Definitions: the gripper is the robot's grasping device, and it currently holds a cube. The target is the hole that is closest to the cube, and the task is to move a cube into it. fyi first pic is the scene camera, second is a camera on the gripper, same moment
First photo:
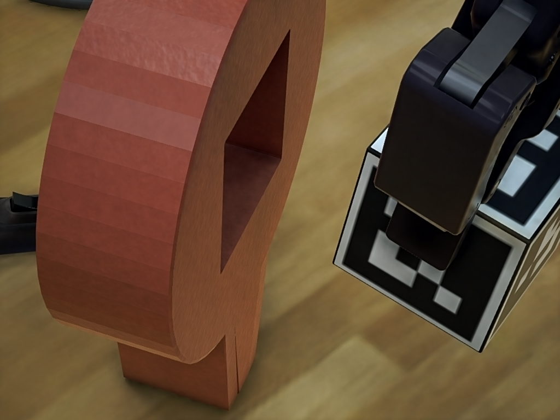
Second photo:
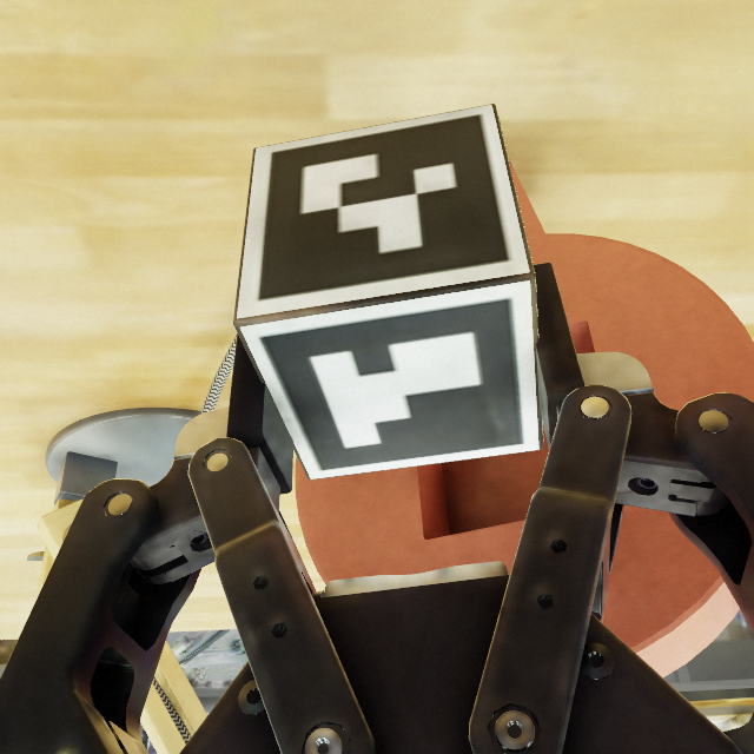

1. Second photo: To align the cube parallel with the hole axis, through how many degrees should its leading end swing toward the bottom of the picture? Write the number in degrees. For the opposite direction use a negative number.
-8
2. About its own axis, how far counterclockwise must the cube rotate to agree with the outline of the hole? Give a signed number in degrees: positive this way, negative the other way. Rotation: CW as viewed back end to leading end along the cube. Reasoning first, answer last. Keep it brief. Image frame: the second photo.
Across its leading end, its midline runs from (310, 390) to (526, 359)
Matched to the hole, that would run from (310, 389) to (526, 360)
So it's rolled about 1° counterclockwise
Answer: -1
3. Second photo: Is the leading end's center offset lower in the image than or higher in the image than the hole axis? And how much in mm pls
Lower, 2.1 mm
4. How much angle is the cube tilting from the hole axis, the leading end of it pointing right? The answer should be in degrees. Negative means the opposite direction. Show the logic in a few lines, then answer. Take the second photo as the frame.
Leading end at (416, 375)
50 mm back along its center line: (381, 226)
If it were straight, that would be at (332, 261)
The difference has a component of 46.7 px right
At about 4.53 px/mm, that's 46.7 / 4.53 = 10.3 mm
Its back end leans asin(10.3 / 50) = 12° that way, so its leading end points left
Answer: -12
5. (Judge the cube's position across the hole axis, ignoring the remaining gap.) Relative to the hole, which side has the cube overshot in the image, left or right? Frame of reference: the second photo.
Left
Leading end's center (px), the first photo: (392, 157)
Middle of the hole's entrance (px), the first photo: (255, 151)
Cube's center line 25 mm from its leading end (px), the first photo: (458, 195)
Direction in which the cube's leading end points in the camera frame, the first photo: [-0.83, -0.50, 0.25]
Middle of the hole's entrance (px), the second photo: (507, 427)
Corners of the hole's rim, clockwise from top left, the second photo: (407, 369), (587, 319), (631, 498), (423, 540)
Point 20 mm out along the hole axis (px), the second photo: (489, 396)
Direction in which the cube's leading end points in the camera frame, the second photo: [0.19, 0.62, 0.76]
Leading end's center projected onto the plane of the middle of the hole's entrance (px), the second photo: (465, 441)
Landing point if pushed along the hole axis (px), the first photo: (269, 122)
